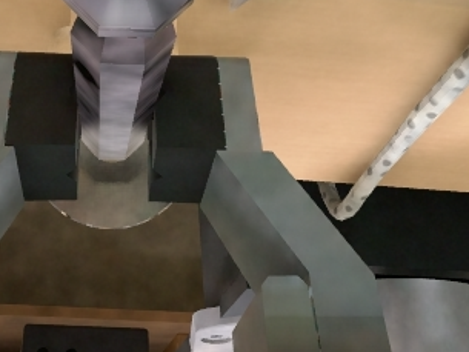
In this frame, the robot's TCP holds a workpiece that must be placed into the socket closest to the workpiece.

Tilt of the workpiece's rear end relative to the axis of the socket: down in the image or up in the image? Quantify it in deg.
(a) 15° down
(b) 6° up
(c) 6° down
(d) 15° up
b

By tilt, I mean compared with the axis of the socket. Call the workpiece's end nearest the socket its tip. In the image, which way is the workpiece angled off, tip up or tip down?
Tip down

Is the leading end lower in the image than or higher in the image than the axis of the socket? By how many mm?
0 mm

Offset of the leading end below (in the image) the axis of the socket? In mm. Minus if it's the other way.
0
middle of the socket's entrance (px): [112, 140]
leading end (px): [112, 136]
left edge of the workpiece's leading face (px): [86, 136]
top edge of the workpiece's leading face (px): [112, 111]
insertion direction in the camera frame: [-0.05, 0.25, 0.97]
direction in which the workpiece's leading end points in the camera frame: [-0.06, 0.36, 0.93]

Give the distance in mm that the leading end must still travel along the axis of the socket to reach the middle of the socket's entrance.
Hard to tell from nearly end-on: roughly 0 to 10 mm. A side view would settle it.
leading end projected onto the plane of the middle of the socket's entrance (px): [112, 138]
